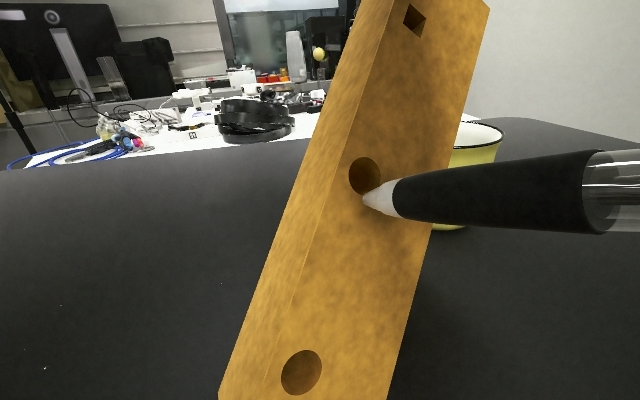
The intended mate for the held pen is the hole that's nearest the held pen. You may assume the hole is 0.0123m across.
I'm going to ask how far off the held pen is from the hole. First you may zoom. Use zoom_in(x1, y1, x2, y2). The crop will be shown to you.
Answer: zoom_in(320, 110, 480, 270)
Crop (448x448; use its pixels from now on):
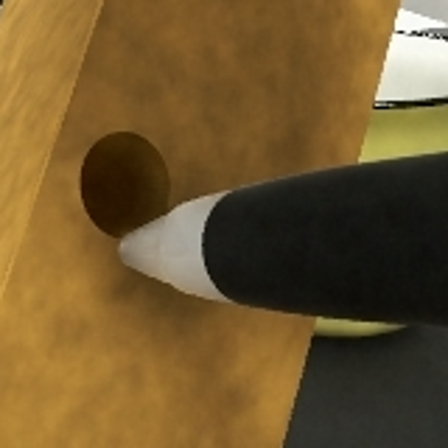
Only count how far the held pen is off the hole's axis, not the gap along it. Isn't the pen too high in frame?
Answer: No
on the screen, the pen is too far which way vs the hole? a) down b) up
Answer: a
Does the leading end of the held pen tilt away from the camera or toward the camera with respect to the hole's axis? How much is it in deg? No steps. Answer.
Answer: 1.8 degrees away
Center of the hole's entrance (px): (126, 185)
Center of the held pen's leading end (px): (132, 250)
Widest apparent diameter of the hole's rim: 108 px
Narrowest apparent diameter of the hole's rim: 89 px
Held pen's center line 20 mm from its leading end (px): (260, 245)
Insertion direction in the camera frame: [-0.42, 0.01, 0.91]
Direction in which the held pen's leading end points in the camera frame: [-0.39, 0.02, 0.92]
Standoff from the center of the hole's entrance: 0.8 mm
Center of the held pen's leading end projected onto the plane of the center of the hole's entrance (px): (128, 250)
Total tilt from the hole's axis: 1.8 degrees
